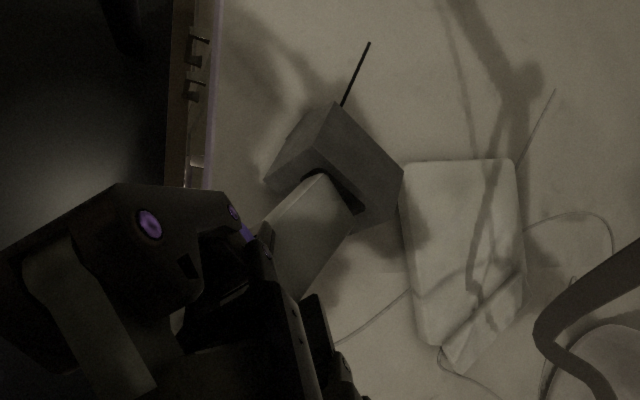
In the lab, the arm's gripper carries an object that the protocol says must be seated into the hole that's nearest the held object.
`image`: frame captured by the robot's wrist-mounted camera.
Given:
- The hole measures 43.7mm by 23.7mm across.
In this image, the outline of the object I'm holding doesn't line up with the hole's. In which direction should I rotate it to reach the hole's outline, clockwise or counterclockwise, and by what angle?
Counterclockwise, 7°.

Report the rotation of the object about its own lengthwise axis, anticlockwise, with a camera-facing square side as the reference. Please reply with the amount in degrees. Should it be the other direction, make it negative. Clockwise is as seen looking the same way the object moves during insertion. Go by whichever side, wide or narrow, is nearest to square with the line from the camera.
-23

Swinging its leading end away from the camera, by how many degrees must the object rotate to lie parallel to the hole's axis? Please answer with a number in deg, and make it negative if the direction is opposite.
-6

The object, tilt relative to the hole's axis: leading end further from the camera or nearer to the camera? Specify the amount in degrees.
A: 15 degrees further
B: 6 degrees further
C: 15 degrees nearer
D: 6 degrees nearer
B

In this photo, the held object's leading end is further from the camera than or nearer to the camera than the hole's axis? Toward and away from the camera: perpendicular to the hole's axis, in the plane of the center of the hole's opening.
Nearer

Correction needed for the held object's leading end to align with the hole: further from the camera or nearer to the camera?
Further

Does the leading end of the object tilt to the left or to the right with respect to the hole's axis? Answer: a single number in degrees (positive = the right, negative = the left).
14

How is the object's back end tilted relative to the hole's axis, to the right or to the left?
Left

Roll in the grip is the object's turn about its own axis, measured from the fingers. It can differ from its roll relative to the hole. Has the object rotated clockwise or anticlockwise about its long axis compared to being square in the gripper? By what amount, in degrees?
Anticlockwise, 2 degrees
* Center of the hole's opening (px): (332, 194)
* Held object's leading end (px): (332, 199)
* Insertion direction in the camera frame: [0.30, -0.72, 0.62]
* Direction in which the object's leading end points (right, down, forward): [0.50, -0.55, 0.67]
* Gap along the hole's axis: 5.2 mm
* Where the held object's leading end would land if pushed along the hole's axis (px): (334, 193)
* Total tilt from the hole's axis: 15 degrees
